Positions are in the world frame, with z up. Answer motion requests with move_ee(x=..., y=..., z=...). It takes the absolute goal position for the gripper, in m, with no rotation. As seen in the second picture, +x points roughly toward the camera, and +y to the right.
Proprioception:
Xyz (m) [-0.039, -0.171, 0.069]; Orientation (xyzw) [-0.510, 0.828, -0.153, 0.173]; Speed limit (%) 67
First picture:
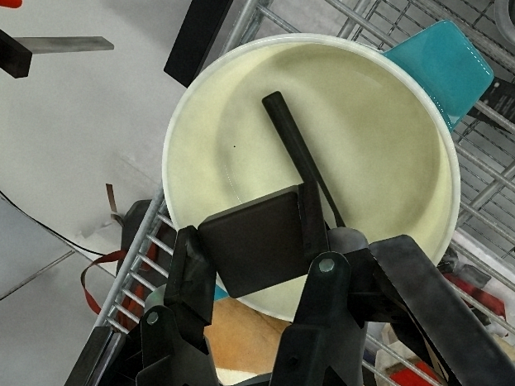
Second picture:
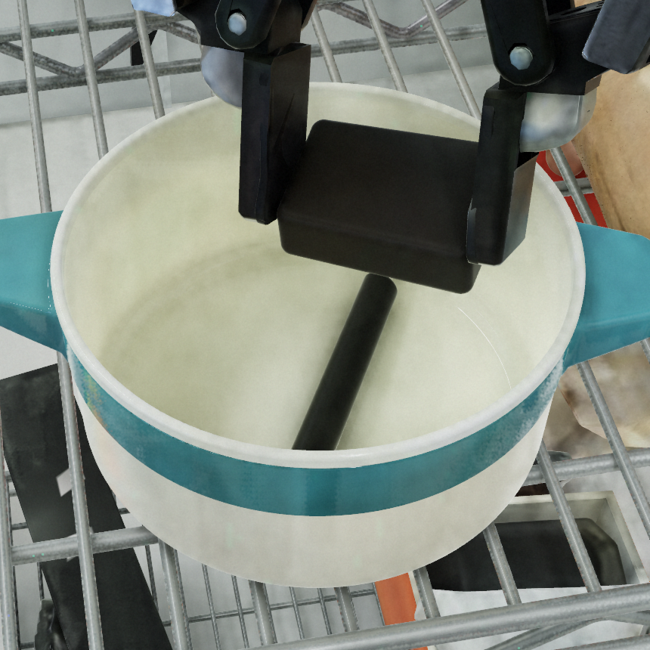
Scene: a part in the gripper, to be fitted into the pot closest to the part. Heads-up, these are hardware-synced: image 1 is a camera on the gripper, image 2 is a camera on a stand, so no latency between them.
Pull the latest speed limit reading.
67%
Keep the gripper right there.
move_ee(x=-0.039, y=-0.171, z=0.069)
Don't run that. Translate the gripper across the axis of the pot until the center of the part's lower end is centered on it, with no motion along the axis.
move_ee(x=-0.037, y=-0.188, z=0.069)
